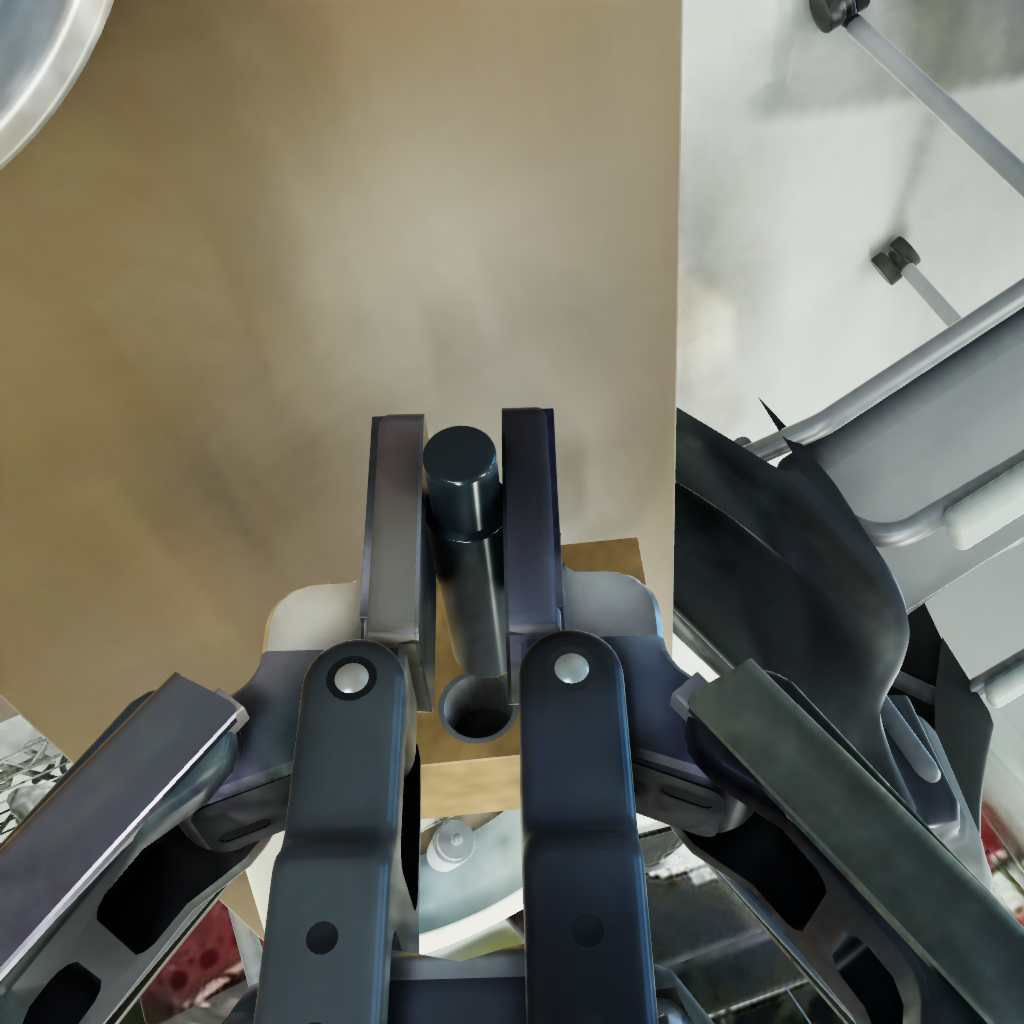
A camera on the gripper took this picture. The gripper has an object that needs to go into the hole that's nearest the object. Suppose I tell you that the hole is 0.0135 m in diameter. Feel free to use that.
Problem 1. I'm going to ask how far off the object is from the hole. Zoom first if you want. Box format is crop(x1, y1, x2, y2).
crop(330, 510, 700, 880)
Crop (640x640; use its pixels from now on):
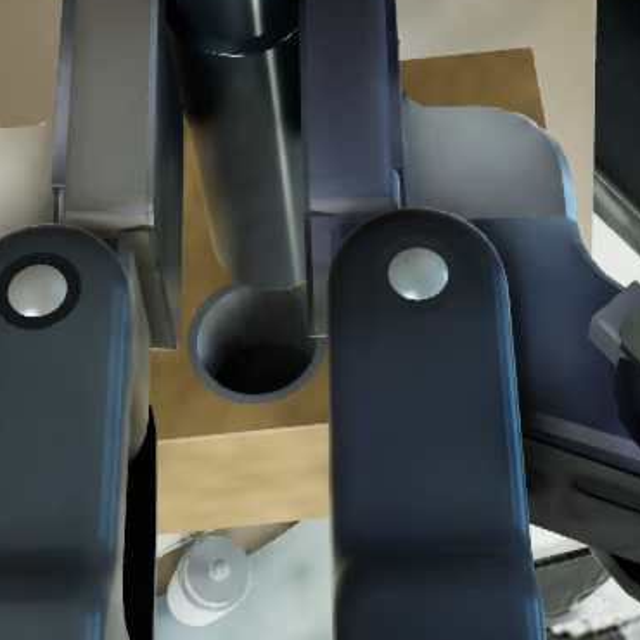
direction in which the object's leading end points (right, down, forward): [0.05, 0.56, 0.83]
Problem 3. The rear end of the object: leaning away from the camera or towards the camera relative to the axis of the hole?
towards
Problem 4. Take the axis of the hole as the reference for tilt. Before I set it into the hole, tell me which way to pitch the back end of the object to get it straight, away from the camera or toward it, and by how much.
Away from the camera by 3°
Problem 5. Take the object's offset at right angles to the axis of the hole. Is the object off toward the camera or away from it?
toward
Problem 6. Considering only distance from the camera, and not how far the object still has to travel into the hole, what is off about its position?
It is too close to the camera
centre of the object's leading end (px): (273, 235)
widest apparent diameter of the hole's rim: 121 px
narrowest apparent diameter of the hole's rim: 108 px
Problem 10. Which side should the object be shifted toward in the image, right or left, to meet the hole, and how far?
Left, 3.5 mm
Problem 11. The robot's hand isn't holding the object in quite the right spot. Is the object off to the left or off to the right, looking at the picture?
It's off to the right.
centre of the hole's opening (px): (257, 339)
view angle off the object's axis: 27 deg
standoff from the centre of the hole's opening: 30.5 mm
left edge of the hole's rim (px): (197, 349)
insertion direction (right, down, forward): [0.06, 0.60, 0.80]
